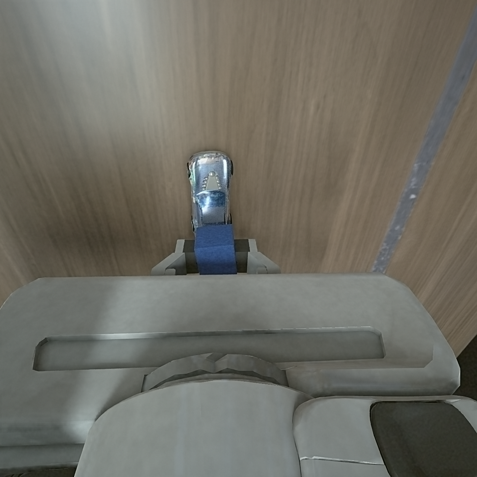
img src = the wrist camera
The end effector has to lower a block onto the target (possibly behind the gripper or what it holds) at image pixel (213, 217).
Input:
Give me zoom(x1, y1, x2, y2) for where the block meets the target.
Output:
zoom(170, 180, 270, 280)
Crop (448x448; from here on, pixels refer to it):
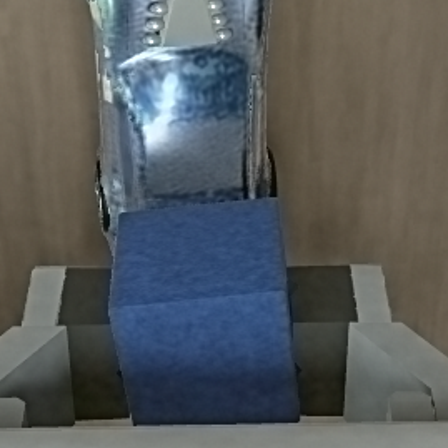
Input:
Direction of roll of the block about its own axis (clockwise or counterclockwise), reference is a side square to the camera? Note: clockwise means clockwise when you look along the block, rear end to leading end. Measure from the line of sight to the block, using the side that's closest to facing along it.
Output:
Counterclockwise
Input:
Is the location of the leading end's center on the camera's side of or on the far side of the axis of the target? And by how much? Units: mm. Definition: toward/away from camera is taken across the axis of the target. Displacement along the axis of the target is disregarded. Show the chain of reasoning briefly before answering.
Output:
Leading end at (208,268), target at (194,169)
Gap along the axis ≈ 25.9 mm
Pushed straight on, it lands at (184,179)
Its miss has a component of 7.7 px away from the camera
Scale that way ≈ 4.79 px/mm
Offset = 7.7 / 4.79 = 1.6 mm
Answer: Far side, 1.6 mm
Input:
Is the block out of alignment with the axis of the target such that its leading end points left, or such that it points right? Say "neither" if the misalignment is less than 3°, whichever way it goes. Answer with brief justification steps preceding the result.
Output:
Leading end at (208,268)
20 mm back along its center line: (207,348)
If it were straight, that would be at (230,349)
The difference has a component of 21.0 px left
At about 6.79 px/mm, that's 21.0 / 6.79 = 3.1 mm
Its rear end leans asin(3.1 / 20) = 9° that way, so its leading end points right
Answer: Right
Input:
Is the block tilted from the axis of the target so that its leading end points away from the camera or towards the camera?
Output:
Away
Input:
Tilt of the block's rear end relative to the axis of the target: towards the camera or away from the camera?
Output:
Towards
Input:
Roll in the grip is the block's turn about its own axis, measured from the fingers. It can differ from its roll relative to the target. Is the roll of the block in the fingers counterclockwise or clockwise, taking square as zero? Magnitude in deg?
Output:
Counterclockwise, 7°
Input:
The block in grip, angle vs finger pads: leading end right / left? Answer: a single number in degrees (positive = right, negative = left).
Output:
0
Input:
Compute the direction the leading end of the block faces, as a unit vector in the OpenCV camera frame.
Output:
[-0.06, -0.58, 0.81]
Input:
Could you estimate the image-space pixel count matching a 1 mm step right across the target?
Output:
5.7
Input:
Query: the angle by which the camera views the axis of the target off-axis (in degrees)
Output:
34°
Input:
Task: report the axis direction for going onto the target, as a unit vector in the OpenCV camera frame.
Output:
[-0.22, -0.59, 0.78]
